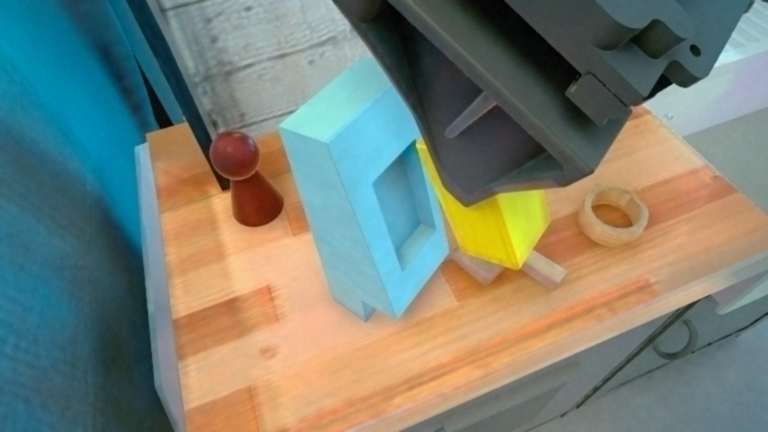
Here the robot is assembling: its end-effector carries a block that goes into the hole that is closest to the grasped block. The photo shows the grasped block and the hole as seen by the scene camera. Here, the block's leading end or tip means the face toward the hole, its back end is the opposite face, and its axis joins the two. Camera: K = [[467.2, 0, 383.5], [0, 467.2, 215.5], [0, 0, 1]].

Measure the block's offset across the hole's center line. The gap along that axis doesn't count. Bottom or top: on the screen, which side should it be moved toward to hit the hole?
bottom

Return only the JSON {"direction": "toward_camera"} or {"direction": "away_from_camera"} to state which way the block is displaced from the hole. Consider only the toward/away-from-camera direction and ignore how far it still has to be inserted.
{"direction": "toward_camera"}

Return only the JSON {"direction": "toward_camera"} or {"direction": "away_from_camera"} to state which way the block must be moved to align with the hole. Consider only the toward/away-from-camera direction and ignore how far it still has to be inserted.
{"direction": "away_from_camera"}

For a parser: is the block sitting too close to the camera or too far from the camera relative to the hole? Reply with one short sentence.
It is too close to the camera.

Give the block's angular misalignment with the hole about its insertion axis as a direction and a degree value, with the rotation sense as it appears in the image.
anticlockwise 3 deg

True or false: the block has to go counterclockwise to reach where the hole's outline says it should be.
False.

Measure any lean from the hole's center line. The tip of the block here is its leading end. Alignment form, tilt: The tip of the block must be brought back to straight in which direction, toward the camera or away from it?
The tip must be brought back 8° toward the camera.

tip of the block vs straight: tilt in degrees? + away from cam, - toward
+8°

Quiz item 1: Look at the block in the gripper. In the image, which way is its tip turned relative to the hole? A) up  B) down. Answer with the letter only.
B

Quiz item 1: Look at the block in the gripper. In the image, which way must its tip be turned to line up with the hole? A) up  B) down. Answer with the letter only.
A
